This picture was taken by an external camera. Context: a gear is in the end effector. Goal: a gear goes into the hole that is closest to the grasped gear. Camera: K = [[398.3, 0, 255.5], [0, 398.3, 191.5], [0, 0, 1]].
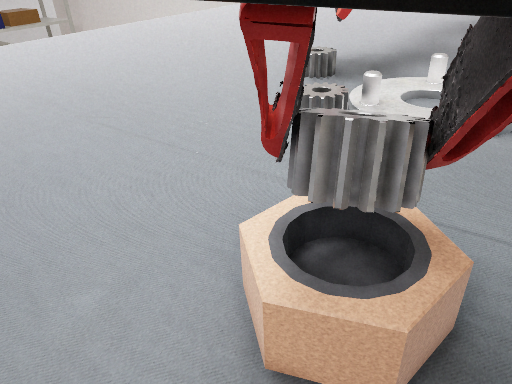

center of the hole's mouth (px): (346, 240)
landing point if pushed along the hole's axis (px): (346, 235)

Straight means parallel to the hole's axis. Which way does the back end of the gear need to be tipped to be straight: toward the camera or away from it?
The back end needs to be tipped toward the camera.

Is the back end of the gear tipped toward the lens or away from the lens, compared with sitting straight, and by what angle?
Away from the lens, 16°
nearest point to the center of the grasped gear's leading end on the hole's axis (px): (351, 196)
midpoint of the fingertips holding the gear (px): (353, 152)
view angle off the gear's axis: 75°

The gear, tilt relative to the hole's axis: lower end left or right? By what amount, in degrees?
left, 2°
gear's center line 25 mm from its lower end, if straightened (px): (358, 120)
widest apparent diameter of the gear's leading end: 133 px
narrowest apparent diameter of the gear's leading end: 33 px
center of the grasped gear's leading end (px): (350, 192)

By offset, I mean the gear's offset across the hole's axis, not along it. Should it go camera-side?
Yes.
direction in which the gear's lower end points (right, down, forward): [-0.06, 0.96, 0.27]
